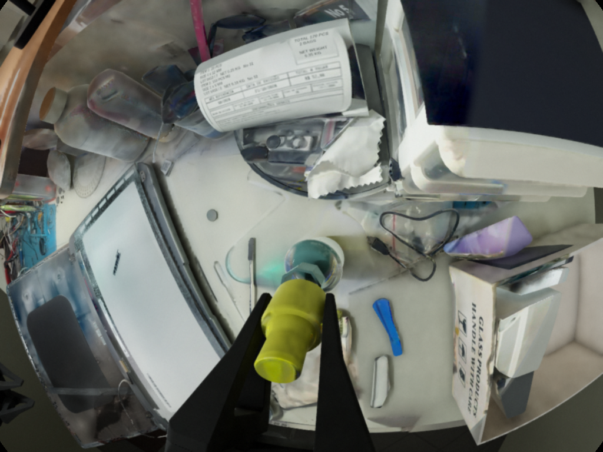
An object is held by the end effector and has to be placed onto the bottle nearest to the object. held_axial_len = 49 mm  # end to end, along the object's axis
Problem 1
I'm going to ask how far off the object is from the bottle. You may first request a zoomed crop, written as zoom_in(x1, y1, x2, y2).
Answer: zoom_in(250, 250, 410, 410)
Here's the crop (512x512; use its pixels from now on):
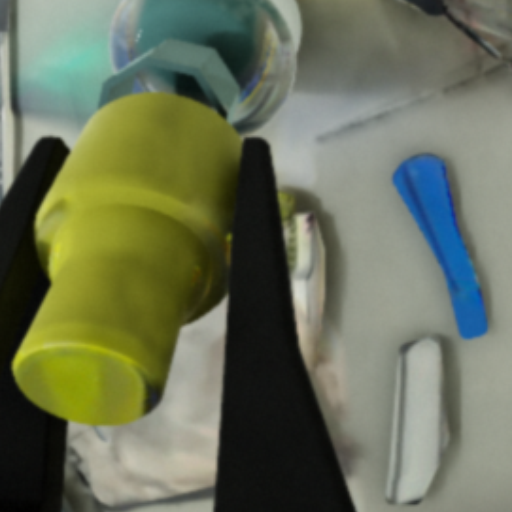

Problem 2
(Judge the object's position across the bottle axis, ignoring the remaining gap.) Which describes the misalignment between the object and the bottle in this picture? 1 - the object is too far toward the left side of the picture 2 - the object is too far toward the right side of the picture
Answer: 2

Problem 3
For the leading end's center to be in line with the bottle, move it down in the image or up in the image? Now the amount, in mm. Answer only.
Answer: up, 4.8 mm

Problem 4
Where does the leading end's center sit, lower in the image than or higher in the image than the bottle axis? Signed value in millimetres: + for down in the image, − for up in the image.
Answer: 4.8

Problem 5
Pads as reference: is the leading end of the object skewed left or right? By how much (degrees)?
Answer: 0 deg

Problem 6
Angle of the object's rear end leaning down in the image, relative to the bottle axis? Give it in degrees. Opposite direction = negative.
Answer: 15
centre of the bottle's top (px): (159, 123)
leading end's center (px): (165, 168)
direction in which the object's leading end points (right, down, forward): [0.18, -0.26, 0.95]
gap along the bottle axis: 10.2 mm
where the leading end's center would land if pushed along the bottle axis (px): (176, 151)
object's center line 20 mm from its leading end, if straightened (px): (137, 210)
